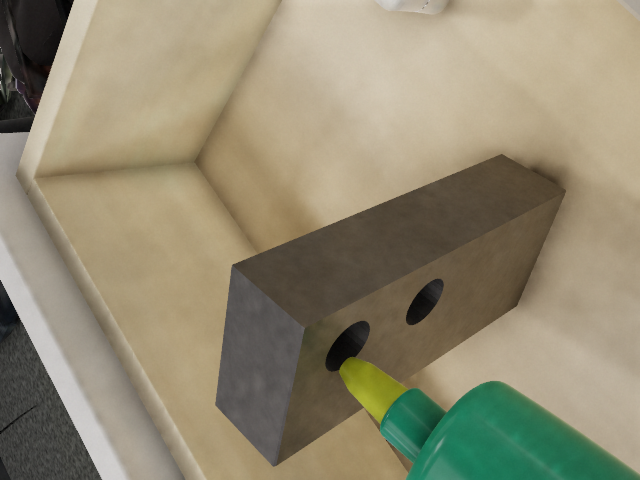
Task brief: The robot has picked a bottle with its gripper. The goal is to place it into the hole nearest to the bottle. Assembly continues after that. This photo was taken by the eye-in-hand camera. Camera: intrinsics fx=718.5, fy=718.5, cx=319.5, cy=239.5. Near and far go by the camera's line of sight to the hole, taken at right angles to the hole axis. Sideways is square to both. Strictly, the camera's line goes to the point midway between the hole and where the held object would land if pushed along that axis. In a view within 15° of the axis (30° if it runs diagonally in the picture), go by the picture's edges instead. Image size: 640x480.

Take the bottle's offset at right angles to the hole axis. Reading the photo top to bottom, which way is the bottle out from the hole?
Toward the bottom
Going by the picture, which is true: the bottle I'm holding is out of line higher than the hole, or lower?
lower
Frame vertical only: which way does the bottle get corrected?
Toward the top
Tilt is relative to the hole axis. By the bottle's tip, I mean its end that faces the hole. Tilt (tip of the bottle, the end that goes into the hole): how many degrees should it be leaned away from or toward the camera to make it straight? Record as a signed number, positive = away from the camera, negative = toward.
3°
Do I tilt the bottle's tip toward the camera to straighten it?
No.
